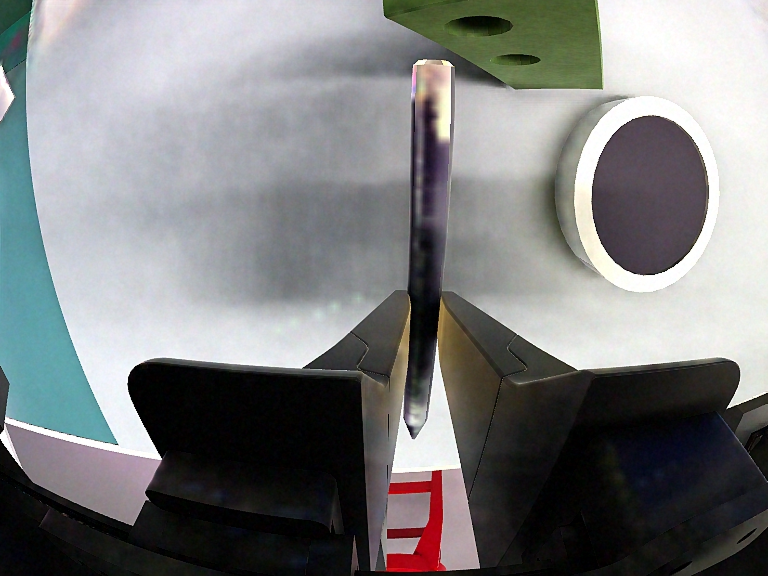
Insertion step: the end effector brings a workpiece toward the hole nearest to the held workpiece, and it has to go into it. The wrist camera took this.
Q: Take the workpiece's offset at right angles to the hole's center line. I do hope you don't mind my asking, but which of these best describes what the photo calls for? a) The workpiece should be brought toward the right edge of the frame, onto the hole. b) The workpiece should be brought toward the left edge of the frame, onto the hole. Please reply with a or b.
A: a
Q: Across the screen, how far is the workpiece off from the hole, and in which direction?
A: 11 mm to the left
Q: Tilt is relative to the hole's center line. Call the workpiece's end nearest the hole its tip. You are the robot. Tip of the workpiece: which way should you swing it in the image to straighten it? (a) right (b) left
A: b
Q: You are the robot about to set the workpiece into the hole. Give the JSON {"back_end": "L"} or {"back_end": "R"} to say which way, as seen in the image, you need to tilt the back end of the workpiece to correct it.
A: {"back_end": "R"}
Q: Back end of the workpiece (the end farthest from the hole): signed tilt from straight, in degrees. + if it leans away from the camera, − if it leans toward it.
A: 7.1°
